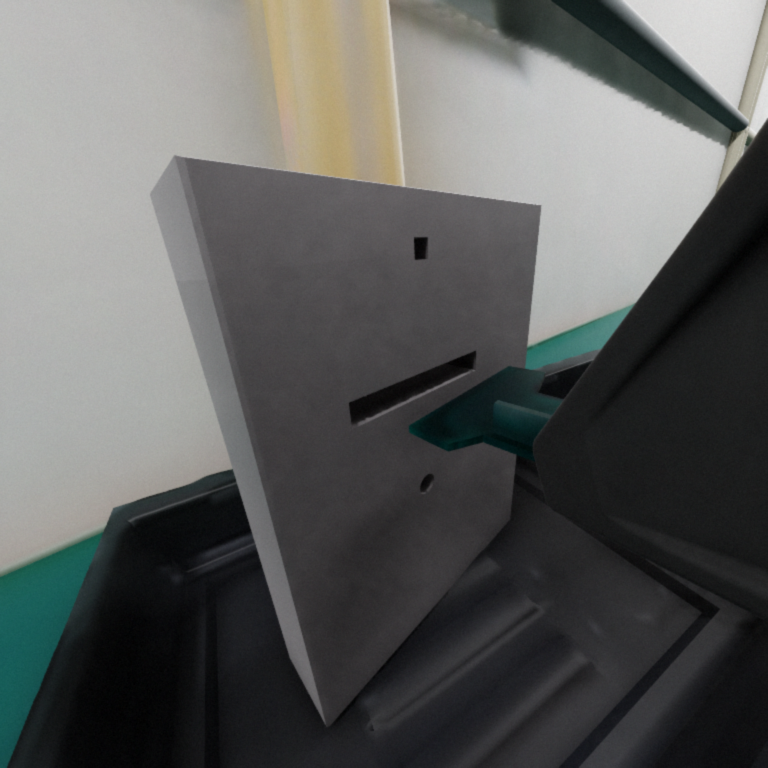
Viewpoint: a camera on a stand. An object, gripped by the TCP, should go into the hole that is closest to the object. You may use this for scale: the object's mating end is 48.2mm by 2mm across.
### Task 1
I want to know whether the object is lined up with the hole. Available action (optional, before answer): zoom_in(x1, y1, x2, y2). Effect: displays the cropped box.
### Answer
zoom_in(230, 210, 540, 520)
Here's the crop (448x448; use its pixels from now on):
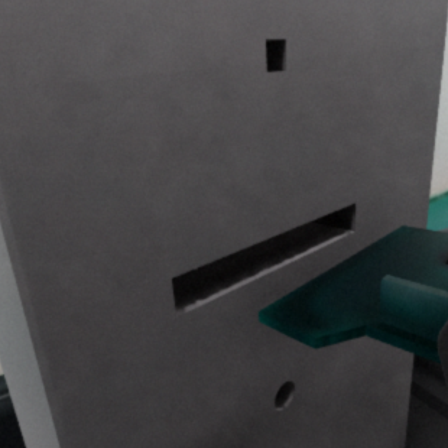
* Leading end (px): [338, 265]
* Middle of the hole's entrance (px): [281, 250]
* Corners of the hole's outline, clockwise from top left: [171, 278], [356, 202], [355, 231], [176, 317]
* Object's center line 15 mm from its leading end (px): [412, 287]
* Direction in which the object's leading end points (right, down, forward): [-0.68, -0.24, 0.69]
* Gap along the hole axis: 8.5 mm
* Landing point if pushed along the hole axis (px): [304, 255]
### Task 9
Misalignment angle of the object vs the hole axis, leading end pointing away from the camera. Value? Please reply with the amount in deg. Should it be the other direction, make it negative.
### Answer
-1
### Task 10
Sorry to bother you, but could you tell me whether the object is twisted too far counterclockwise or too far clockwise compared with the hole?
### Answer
Counterclockwise
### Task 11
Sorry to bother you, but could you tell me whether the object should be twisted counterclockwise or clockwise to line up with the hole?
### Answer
Clockwise
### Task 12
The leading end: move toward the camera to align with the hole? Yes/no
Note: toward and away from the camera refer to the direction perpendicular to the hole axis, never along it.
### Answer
Yes
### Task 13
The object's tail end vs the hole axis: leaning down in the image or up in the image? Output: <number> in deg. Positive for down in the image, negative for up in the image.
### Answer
1
